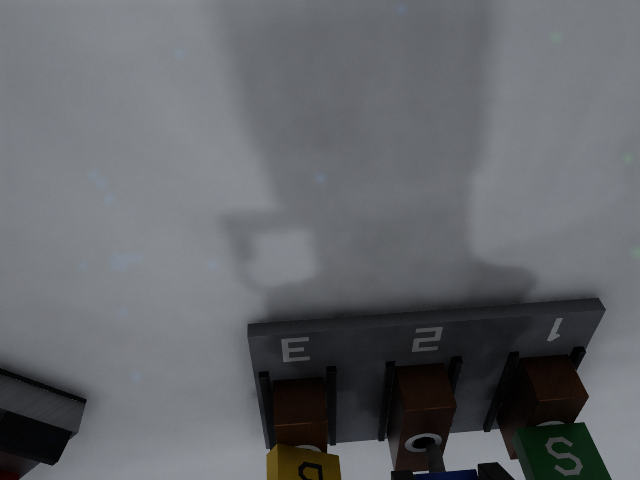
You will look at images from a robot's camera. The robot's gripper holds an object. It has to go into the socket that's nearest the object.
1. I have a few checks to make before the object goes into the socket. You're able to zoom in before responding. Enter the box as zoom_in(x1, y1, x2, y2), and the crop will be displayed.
zoom_in(360, 380, 460, 480)
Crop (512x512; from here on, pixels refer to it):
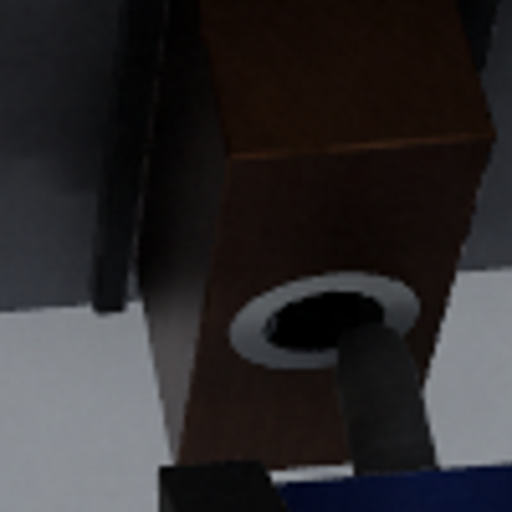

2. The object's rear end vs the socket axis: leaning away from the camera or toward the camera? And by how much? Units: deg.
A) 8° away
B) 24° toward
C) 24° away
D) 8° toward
A
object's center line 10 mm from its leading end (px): x=397, y=475
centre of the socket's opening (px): x=324, y=321
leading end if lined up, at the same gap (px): x=326, y=329

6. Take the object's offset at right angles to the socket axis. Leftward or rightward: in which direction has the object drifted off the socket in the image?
Rightward

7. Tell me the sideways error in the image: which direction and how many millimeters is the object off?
Right, 2.8 mm
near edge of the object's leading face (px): x=364, y=321
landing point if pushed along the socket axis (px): x=365, y=325
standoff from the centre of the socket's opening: 0.6 mm
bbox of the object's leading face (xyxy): [331, 320, 402, 346]
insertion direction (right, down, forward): [-0.08, -0.67, 0.74]

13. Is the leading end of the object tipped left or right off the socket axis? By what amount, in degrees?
right, 2°
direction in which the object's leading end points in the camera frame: [-0.08, -0.76, 0.64]
